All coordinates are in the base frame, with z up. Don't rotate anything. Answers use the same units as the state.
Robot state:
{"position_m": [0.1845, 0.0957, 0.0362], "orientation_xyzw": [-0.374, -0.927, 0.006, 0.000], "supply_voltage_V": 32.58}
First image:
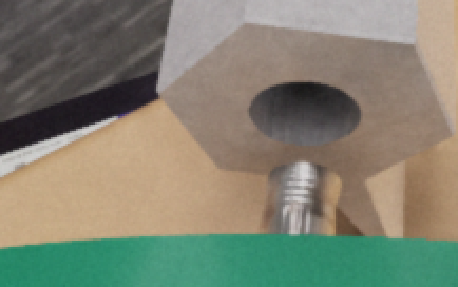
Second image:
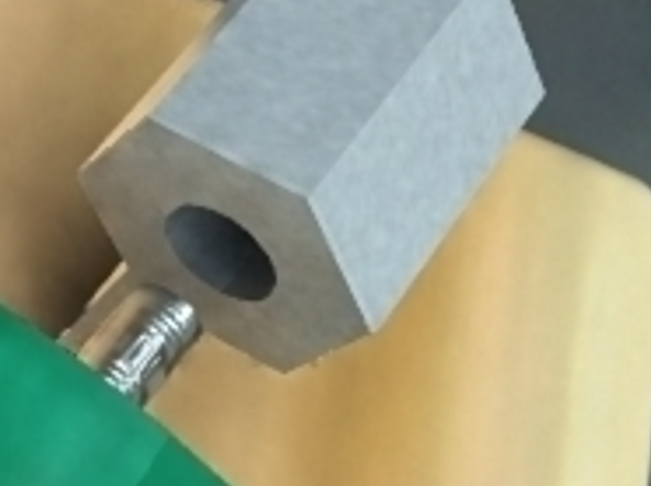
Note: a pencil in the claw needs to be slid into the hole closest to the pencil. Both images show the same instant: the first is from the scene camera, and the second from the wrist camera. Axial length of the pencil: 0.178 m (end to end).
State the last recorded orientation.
[-0.374, -0.927, 0.006, 0.000]
